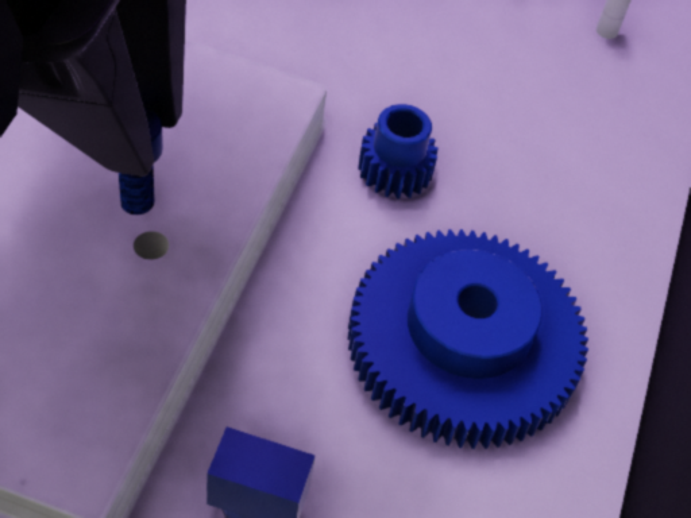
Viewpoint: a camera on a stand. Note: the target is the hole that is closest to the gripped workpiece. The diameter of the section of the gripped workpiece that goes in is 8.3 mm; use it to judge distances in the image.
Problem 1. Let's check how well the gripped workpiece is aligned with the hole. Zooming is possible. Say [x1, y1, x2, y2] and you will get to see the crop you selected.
[100, 140, 240, 280]
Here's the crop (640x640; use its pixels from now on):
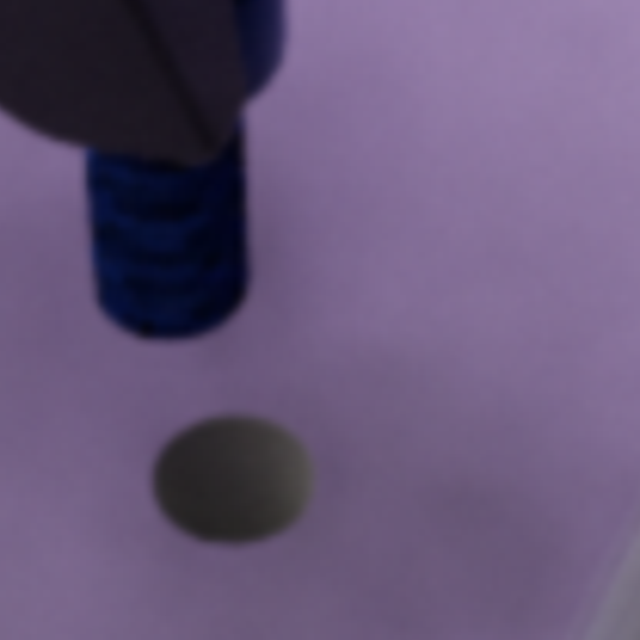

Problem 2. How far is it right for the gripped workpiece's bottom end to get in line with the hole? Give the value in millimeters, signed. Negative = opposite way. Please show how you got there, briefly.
Bottom at (172,286), hole at (233,478)
Gap along the axis ≈ 17.4 mm
Pushed straight in, it lands at (184,478)
Its miss has a component of 49.2 px left
Scale that way ≈ 17.79 px/mm
Offset = 49.2 / 17.79 = 2.8 mm
So: +2.8
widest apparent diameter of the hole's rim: 160 px
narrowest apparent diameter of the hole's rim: 125 px
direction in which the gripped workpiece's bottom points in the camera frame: [-0.11, 0.59, 0.80]
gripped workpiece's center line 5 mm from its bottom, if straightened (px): (169,227)
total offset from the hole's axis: 2.8 mm
